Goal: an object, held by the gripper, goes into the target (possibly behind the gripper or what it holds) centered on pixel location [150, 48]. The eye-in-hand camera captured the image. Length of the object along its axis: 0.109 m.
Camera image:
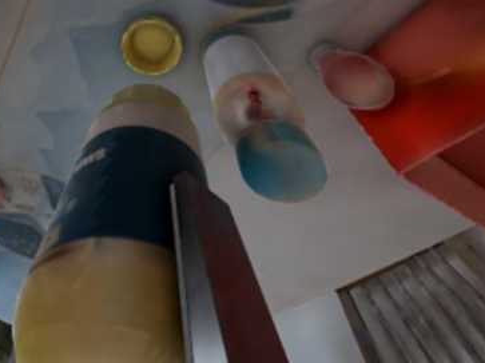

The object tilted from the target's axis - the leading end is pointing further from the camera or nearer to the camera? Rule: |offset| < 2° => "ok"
Further

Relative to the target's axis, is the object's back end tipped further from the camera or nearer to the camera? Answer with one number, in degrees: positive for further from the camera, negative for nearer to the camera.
-3
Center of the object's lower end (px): (146, 120)

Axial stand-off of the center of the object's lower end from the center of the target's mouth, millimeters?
Unclear at this size: probably 97 to 124 mm. A closer look would settle it.
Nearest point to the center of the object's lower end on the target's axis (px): (137, 119)
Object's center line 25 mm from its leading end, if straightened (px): (142, 151)
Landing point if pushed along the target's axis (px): (156, 49)
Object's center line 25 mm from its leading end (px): (143, 149)
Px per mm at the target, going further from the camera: 0.9
